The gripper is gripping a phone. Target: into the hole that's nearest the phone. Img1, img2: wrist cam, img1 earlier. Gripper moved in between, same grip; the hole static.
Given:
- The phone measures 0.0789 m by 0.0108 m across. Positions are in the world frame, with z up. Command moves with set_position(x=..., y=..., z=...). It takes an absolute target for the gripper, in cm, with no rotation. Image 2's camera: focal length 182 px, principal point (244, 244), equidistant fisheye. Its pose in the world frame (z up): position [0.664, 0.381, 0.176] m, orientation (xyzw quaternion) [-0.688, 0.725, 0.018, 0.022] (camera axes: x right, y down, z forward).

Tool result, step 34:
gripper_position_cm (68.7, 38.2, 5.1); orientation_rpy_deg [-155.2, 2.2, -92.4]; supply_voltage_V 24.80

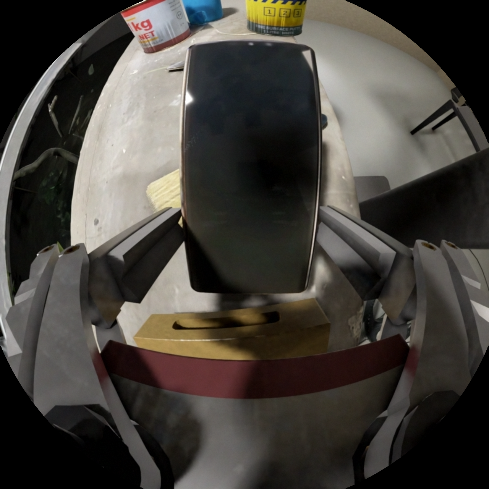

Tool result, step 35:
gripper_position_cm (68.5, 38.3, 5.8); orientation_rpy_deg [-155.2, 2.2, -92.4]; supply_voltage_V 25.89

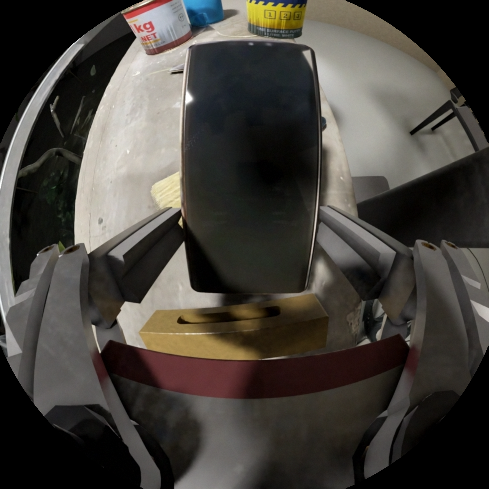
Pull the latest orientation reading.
[-155.2, 2.2, -92.4]

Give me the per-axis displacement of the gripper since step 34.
(-0.2, 0.1, 0.7)
